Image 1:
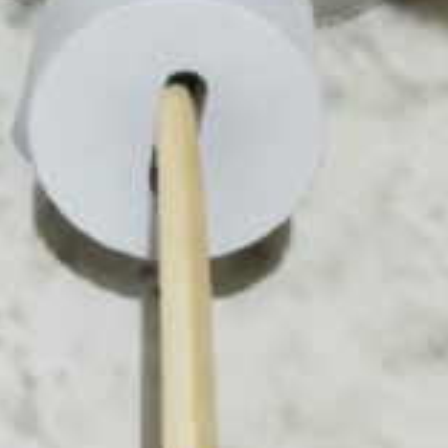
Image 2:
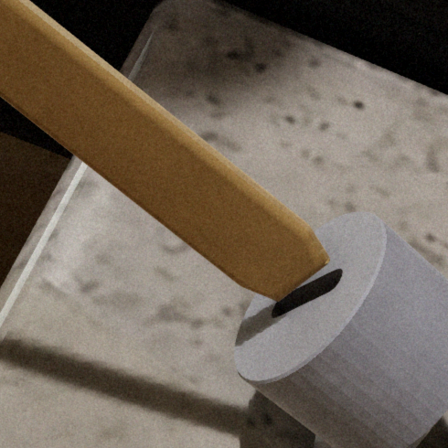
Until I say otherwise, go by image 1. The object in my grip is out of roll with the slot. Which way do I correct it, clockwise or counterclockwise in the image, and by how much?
Clockwise, by 16.4°.
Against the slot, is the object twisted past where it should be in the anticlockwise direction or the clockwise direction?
anticlockwise
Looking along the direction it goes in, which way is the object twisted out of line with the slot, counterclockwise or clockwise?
It's twisted 16.4° counterclockwise out of line.
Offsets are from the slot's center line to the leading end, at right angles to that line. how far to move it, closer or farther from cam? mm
farther, 2.5 mm
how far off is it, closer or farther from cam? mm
closer, 2.5 mm
